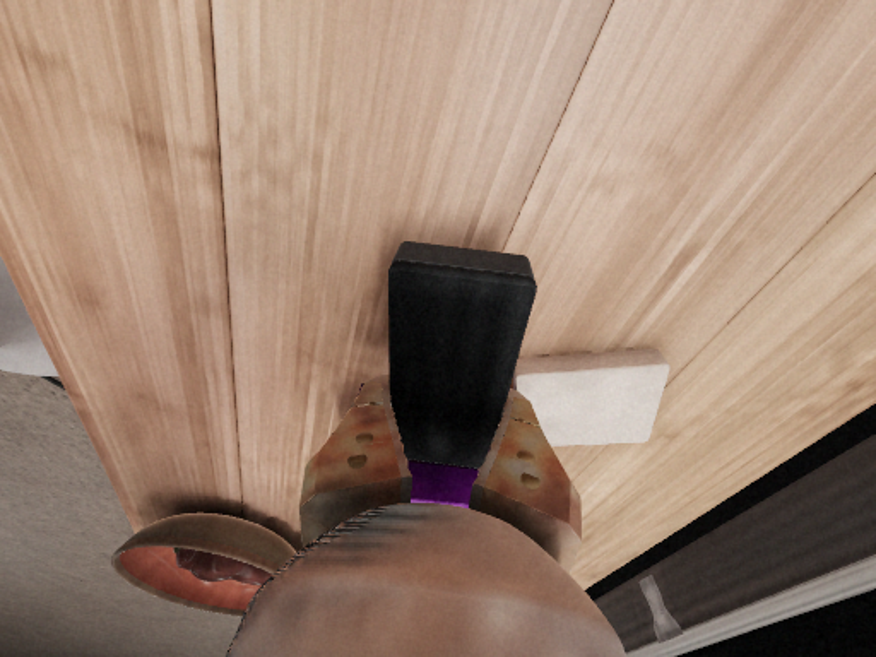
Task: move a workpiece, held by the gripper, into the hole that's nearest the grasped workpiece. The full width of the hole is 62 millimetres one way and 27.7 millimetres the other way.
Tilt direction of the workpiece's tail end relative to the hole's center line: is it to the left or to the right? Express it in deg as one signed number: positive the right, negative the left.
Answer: -0.6
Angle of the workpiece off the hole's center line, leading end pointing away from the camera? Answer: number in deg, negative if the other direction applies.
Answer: 1.0
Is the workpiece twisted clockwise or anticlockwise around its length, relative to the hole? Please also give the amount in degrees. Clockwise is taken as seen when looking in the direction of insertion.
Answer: Clockwise, 1.1°
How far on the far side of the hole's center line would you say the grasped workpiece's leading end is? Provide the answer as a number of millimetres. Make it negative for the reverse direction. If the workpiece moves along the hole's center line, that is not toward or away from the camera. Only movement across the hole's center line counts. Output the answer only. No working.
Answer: -3.0
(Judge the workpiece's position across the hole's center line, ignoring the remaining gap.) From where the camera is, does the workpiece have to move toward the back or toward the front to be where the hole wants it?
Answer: back
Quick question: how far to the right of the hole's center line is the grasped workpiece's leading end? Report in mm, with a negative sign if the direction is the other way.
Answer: 2.5
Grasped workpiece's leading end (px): [441, 446]
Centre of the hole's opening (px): [437, 446]
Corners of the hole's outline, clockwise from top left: [393, 424], [483, 434], [485, 470], [386, 459]
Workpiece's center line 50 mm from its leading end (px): [448, 392]
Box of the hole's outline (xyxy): [386, 424, 485, 470]
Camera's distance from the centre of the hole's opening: 24.0 cm
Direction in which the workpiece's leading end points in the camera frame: [-0.08, 0.80, 0.60]
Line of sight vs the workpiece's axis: 34.8°
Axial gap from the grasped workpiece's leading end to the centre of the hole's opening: 4.6 mm
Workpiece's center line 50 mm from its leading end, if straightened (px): [449, 391]
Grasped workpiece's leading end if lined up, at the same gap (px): [437, 441]
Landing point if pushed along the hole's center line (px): [440, 450]
